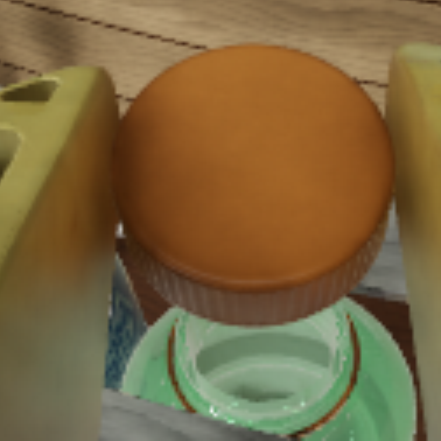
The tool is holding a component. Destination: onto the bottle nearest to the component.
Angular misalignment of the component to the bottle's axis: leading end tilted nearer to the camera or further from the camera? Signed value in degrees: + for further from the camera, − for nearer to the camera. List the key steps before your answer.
If it were straight, the component would be seen about 25° from end-on
It's seen about 24° from end-on
Its tail end leans 25 - 24 = 1° nearer to the camera, so its leading end points further from the camera
Answer: +1

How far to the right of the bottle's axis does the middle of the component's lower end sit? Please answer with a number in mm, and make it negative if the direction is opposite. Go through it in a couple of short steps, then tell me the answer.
Leading end at x=254, y=204, bottle at x=261, y=332
Gap along the axis ≈ 35.6 mm
Pushed straight on, it lands at x=258, y=303
Its miss has a component of 2.5 px to the left
Scale that way ≈ 6.96 px/mm
Offset = 2.5 / 6.96 = 0.4 mm
Answer: -0.4

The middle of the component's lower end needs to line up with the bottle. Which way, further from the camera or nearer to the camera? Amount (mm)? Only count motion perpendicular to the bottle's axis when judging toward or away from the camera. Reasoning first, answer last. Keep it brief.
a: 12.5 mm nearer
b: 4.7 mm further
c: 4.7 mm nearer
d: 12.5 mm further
Leading end at x=254, y=204, bottle at x=261, y=332
Gap along the axis ≈ 35.6 mm
Pushed straight on, it lands at x=258, y=303
Its miss has a component of 29.1 px further from the camera
Scale that way ≈ 6.2 px/mm
Offset = 29.1 / 6.2 = 4.7 mm
Answer: c
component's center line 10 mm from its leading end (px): x=252, y=166
